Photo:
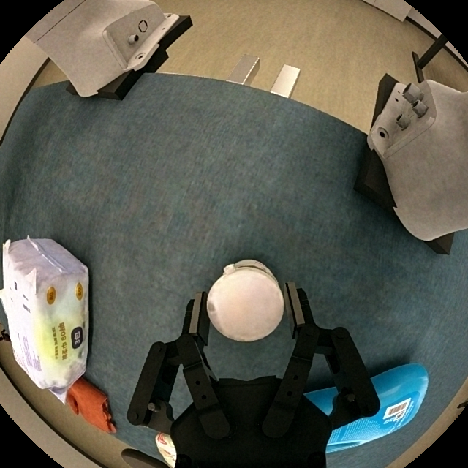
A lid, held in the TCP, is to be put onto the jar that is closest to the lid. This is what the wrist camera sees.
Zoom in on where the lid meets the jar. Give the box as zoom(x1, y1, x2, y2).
zoom(170, 220, 300, 350)
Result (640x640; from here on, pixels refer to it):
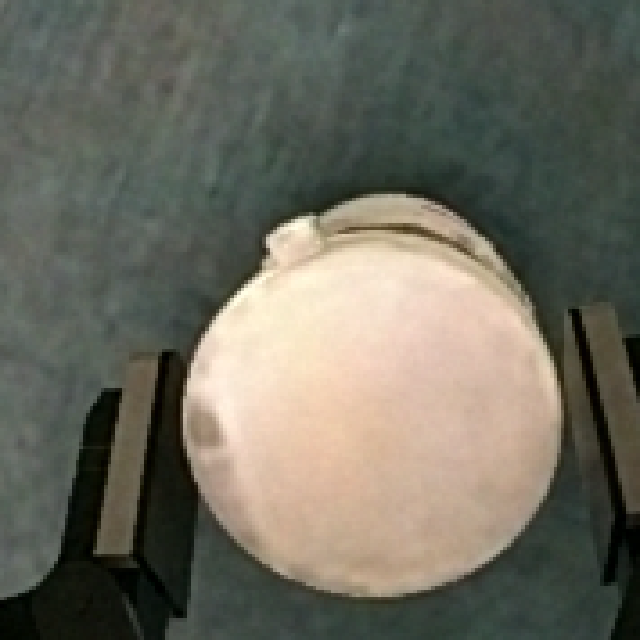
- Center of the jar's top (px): [383, 370]
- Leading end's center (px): [375, 403]
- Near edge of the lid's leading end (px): [387, 231]
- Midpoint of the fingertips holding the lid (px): [375, 376]
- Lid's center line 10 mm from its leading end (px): [372, 424]
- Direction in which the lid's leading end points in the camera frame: [0.11, 0.04, 0.99]
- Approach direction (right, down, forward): [0.08, 0.01, 1.00]
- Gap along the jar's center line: 9 mm
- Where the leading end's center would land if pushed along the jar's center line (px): [377, 384]
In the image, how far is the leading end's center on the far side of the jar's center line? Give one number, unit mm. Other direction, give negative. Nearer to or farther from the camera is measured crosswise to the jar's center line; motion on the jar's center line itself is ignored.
2
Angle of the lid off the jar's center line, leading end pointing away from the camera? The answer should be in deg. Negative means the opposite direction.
1.6
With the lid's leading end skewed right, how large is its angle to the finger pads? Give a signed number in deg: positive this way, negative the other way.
0.2
